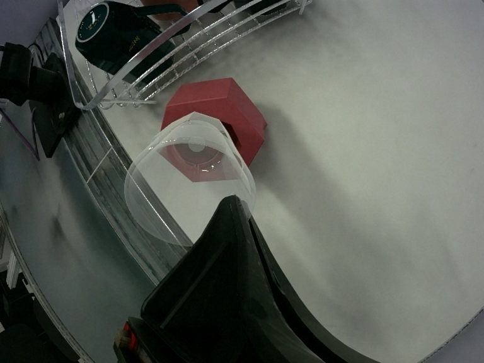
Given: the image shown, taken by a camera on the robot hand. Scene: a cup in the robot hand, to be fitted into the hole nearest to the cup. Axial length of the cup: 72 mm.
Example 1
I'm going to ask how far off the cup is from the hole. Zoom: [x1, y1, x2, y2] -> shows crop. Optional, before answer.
[80, 50, 290, 260]
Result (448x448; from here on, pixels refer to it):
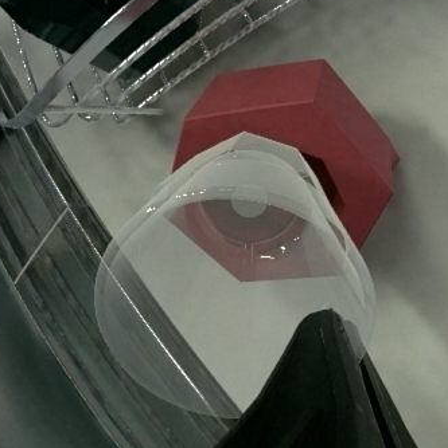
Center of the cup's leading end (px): (249, 197)
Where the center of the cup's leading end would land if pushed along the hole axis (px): (255, 181)
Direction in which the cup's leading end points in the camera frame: [-0.11, -0.54, 0.83]
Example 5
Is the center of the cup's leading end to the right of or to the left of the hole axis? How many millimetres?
8.0 mm left
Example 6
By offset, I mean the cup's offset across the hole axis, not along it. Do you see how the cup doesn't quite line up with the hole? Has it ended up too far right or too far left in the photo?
It's ended up too far left.
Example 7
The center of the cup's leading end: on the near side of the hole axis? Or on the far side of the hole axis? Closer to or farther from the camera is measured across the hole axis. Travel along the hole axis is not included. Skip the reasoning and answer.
Near side
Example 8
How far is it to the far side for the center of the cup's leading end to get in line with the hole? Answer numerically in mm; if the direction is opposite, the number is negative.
8.2
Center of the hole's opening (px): (270, 204)
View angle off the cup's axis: 23°
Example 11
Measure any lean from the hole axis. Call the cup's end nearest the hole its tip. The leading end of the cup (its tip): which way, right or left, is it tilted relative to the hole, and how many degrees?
Left, 4°
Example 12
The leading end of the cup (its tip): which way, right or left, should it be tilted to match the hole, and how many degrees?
Right, 4°
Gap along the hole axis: 10.6 mm
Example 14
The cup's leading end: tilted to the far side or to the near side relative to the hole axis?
Far side
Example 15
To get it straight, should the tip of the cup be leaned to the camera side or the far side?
Lean it 13° to the camera side.
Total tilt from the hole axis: 14°
